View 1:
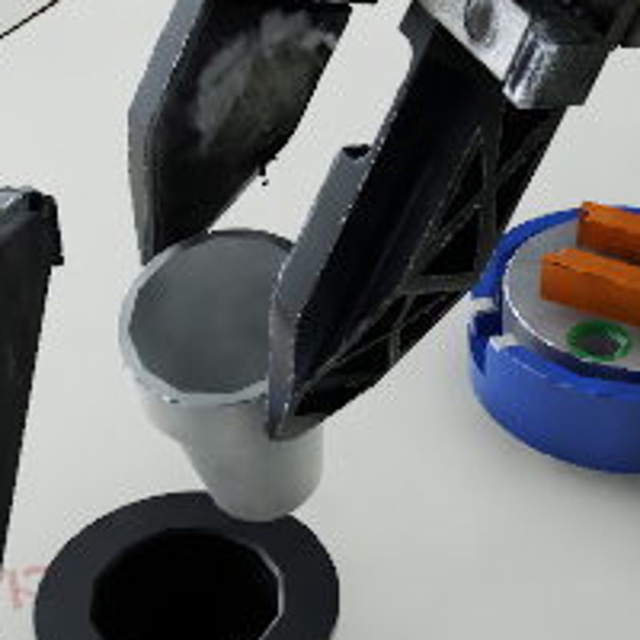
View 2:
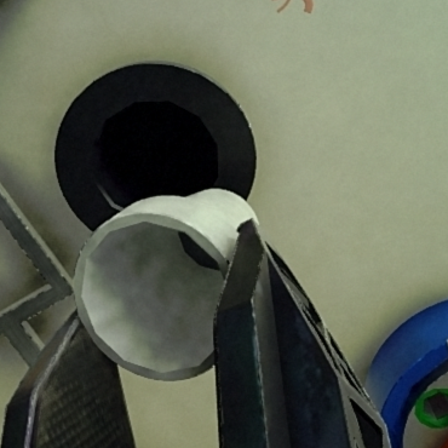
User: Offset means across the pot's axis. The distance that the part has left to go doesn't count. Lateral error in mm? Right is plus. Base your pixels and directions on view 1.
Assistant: 13.5 mm

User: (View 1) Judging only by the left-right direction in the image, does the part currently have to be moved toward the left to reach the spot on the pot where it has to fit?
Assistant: Yes

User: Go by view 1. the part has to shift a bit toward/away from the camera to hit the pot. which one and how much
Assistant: toward, 14.3 mm

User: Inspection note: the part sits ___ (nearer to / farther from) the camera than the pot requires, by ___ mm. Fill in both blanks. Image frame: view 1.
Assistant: Farther from, 14.3 mm

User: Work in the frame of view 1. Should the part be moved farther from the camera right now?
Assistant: No

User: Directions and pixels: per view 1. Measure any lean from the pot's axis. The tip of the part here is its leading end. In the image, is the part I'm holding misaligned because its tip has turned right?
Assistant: Yes

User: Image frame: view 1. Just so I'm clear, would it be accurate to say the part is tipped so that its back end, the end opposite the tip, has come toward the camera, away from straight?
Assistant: Yes
